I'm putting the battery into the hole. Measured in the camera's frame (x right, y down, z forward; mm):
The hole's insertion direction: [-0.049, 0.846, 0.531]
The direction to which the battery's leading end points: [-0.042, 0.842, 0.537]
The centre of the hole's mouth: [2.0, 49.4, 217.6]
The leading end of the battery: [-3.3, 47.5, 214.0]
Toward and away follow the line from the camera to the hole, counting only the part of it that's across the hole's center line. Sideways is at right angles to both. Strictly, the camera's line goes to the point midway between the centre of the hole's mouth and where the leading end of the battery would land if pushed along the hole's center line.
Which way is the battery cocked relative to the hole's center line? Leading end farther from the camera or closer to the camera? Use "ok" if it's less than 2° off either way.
ok
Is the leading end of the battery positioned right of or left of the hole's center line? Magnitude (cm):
Left, 0.5 cm
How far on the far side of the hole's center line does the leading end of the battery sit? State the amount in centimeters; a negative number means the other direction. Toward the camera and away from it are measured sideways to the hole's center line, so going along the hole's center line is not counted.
-0.2
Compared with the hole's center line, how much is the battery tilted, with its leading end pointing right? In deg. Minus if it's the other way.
0.4
